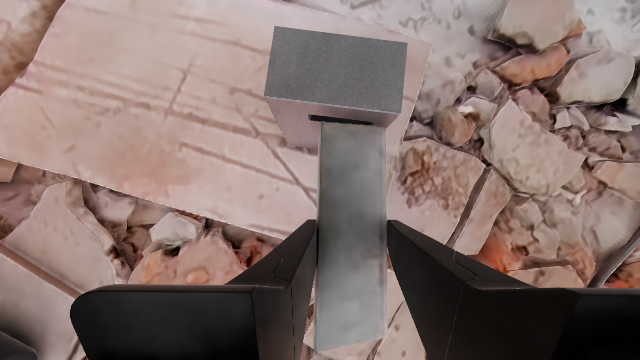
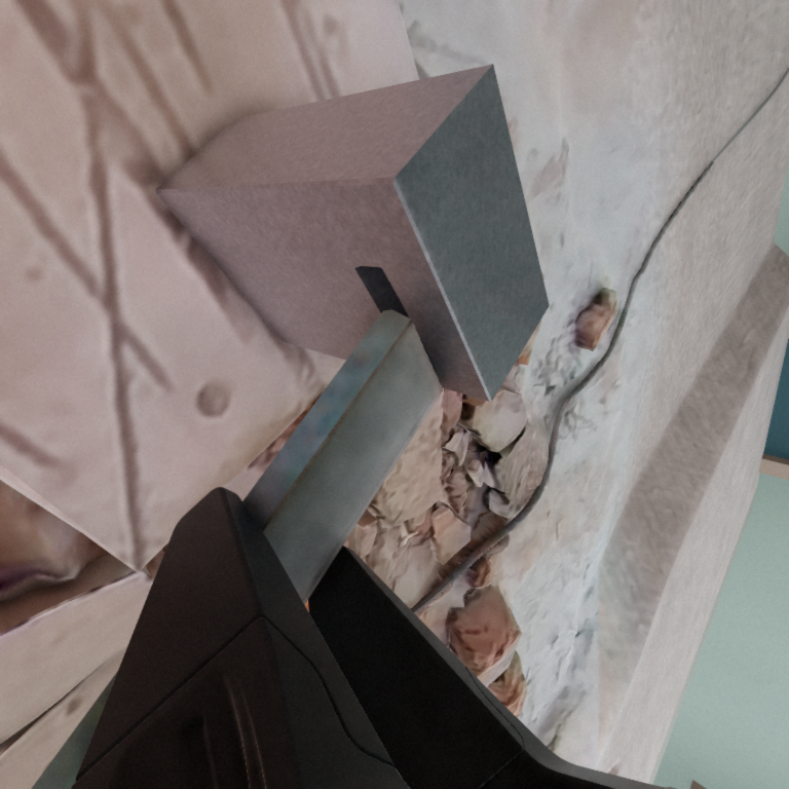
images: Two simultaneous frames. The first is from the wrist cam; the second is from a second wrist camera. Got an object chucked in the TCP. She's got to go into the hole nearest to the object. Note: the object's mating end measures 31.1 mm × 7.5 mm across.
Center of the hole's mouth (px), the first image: [341, 121]
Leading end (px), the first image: [352, 124]
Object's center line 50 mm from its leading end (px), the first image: [351, 235]
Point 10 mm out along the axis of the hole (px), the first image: [338, 141]
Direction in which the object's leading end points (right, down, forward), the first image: [0.01, -1.00, 0.00]
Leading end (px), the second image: [417, 351]
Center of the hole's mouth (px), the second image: [399, 323]
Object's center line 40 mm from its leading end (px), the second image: [307, 512]
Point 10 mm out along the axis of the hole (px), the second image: [373, 357]
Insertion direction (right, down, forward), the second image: [0.54, -0.77, 0.34]
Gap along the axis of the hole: 0.28 cm
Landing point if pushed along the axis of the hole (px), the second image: [424, 342]
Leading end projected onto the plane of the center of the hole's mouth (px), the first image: [352, 118]

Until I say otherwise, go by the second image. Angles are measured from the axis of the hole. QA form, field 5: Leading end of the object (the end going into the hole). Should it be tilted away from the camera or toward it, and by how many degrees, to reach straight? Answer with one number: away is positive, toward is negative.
9°

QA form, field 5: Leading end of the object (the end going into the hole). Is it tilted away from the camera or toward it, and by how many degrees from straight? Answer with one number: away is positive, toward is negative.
-9°

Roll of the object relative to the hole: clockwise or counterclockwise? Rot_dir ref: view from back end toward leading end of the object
Clockwise

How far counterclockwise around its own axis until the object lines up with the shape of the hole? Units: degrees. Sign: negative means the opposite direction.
14

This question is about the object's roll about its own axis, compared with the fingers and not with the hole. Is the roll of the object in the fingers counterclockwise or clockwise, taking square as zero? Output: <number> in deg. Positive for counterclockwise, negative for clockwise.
-15

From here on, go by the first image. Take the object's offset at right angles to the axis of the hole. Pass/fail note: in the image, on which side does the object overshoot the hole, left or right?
Right
